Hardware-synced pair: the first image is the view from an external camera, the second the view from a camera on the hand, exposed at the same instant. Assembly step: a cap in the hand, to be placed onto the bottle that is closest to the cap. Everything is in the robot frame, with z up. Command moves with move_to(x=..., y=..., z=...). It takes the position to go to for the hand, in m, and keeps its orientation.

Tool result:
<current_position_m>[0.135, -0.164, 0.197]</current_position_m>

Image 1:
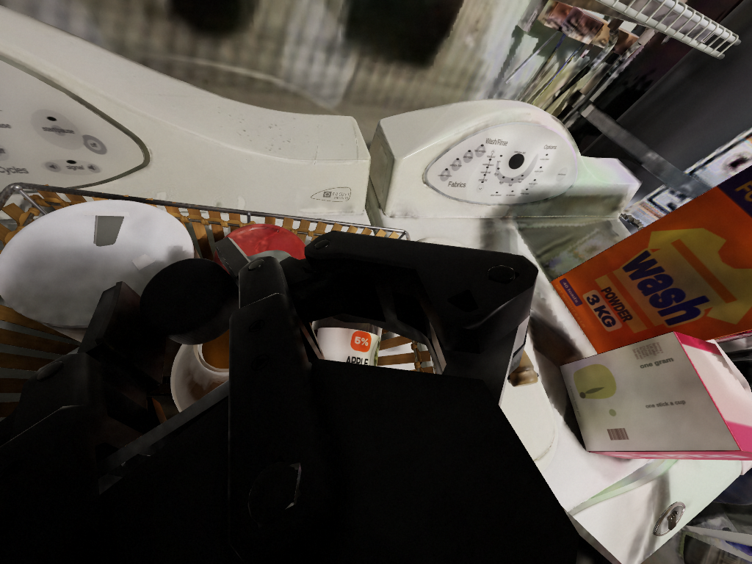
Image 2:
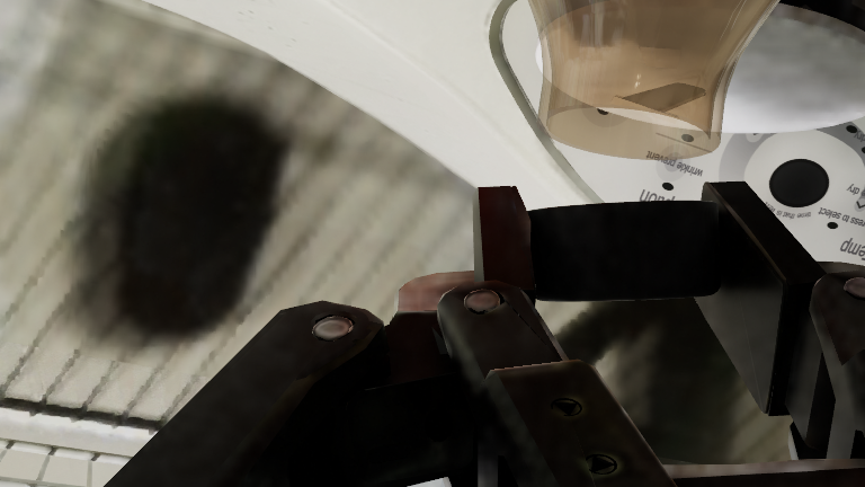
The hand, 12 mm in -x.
move_to(x=0.123, y=-0.164, z=0.197)
